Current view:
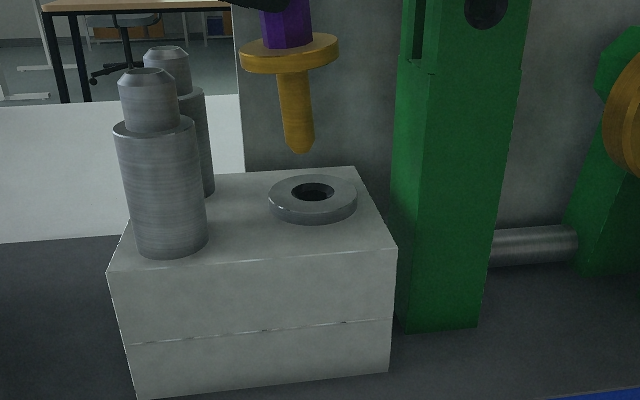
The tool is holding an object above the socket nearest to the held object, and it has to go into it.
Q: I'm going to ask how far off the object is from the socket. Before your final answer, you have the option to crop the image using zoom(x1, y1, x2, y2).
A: zoom(160, 0, 450, 290)
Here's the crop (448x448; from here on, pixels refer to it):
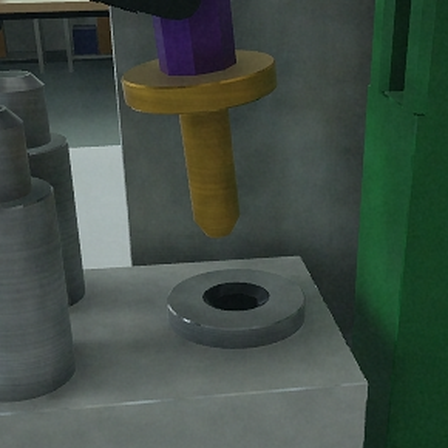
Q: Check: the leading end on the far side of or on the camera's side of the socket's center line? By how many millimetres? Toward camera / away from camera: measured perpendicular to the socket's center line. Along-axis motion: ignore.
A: Camera's side, 4.5 mm
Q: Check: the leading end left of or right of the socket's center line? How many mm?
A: Left, 2.8 mm
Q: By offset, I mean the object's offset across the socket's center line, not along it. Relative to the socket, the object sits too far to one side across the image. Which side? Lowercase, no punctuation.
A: left
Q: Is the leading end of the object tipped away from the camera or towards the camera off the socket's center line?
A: Away
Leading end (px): [219, 232]
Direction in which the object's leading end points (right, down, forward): [0.10, 0.86, 0.50]
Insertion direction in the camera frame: [0.01, 0.89, 0.45]
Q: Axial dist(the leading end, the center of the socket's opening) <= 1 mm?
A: No
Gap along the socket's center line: 14.5 mm
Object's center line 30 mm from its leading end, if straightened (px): [214, 50]
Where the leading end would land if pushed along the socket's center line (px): [221, 307]
